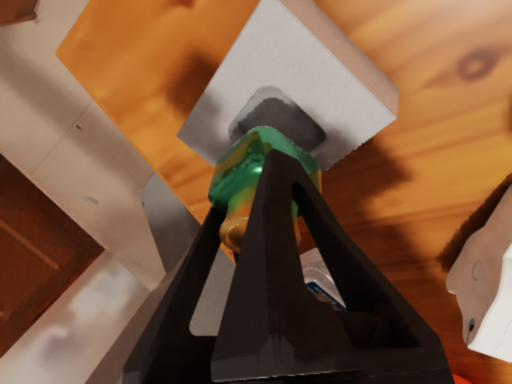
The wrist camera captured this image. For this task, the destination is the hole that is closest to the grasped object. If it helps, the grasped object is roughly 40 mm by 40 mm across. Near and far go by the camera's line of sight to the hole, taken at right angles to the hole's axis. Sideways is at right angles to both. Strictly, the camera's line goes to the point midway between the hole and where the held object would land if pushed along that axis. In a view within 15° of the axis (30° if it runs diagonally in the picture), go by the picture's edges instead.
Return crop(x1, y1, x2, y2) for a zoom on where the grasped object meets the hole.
crop(190, 20, 410, 240)
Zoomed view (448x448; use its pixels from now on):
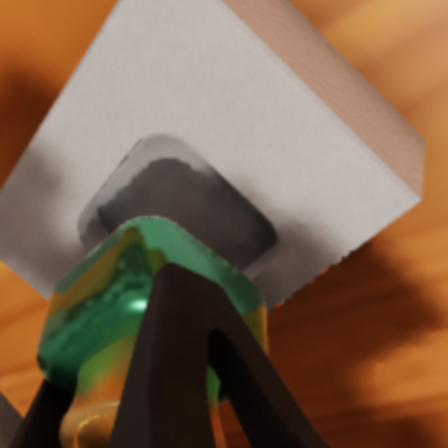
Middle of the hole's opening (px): (172, 238)
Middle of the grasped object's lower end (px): (156, 295)
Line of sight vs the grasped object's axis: 46°
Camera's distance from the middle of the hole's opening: 15.3 cm
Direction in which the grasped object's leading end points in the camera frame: [0.10, -0.78, 0.62]
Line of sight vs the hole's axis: 34°
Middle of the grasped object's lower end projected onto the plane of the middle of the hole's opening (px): (175, 263)
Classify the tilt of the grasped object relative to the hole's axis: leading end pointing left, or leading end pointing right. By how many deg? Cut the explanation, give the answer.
18° left
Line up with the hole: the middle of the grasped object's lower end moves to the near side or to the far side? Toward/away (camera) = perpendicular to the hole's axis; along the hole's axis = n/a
Near side
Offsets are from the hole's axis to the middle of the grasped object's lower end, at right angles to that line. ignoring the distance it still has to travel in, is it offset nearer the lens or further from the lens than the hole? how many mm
further from the lens, 5.7 mm
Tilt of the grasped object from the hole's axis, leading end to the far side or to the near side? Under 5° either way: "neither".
neither
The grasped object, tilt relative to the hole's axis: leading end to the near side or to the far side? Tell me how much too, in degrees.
3° to the near side
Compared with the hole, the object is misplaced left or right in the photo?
Right
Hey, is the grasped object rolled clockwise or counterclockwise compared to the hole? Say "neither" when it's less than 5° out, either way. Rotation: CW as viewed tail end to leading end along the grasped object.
Clockwise
